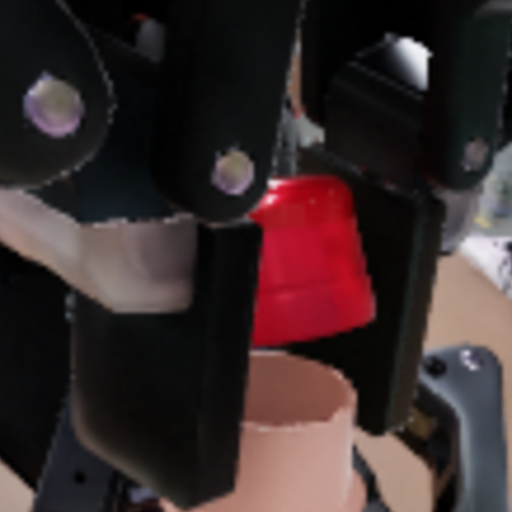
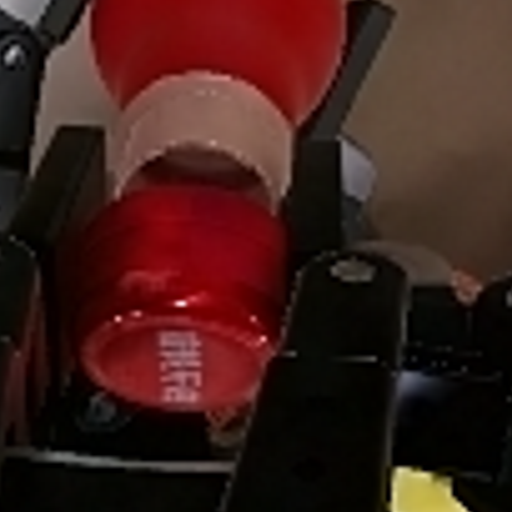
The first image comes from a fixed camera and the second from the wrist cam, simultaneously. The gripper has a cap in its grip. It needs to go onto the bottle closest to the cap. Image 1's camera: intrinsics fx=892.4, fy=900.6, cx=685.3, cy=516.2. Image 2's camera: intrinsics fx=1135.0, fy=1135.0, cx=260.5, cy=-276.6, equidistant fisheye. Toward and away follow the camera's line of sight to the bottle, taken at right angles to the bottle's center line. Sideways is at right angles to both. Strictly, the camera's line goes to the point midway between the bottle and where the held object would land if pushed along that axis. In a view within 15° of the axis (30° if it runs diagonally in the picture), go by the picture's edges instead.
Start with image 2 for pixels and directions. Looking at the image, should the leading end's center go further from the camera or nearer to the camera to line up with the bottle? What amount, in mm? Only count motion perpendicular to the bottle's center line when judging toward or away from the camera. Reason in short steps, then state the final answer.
Image 2: leading end at (189, 247), bottle at (195, 215)
Image 1: leading end at (272, 328), bottle at (269, 386)
Let g be the gap along the axis, d the offset away from image 2's camera, and s the offset to the right in image 2
s ≈ -0.1 mm
In image 2 it looks 4.6 mm out along the axis: 0.52 g + 0.86 d = 4.6
In image 1 it looks 8.1 mm out along the axis: 0.89 g + 0.37 d - 0.27 s = 8.1
Solving: g = 9.1 mm, d = -0.2 mm
Final answer: 0.2 mm further
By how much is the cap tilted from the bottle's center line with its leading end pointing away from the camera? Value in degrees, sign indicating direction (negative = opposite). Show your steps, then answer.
If it were straight, the cap would be seen about 33° from end-on
It's seen about 53° from end-on
Its tail end leans 53 - 33 = 20° further from the camera, so its leading end points nearer to the camera
Final answer: -20
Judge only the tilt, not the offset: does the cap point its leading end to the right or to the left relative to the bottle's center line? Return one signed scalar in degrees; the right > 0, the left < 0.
-3
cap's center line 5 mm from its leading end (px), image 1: (263, 291)
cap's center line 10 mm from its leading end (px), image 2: (184, 308)
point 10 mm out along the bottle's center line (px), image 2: (190, 252)
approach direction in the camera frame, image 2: [0.02, -0.10, 0.99]
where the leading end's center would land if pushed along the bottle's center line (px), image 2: (194, 214)
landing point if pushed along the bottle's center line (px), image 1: (270, 386)
